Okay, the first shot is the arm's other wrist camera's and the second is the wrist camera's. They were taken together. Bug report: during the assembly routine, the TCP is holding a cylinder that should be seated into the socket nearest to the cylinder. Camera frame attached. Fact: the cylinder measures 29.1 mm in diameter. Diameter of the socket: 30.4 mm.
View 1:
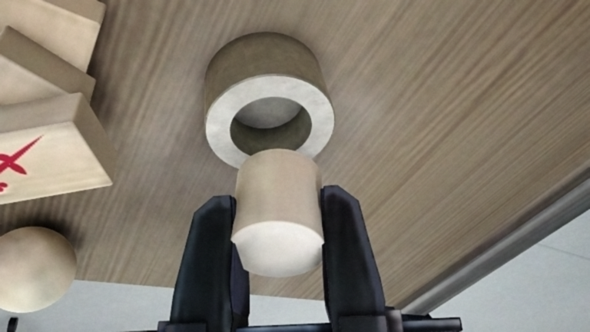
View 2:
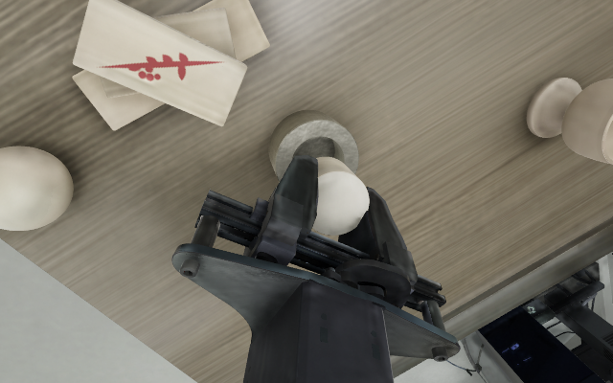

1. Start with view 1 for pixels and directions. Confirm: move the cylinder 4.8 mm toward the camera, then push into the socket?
Not yet. Tilt the cylinder's rear end 8° right and 3° away from the camera, pivoting on its leading end. Then make that move, and slide it straight in.
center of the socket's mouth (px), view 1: (271, 129)
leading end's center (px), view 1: (279, 179)
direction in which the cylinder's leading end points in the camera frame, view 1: [0.00, -0.70, 0.71]
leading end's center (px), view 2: (324, 184)
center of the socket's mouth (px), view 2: (318, 163)
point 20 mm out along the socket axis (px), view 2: (328, 176)
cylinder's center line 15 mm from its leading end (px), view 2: (329, 193)
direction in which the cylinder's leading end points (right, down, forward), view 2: [-0.13, -0.30, 0.94]
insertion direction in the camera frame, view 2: [-0.22, -0.40, 0.89]
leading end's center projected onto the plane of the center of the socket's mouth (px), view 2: (314, 170)
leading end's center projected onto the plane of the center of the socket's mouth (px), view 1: (273, 139)
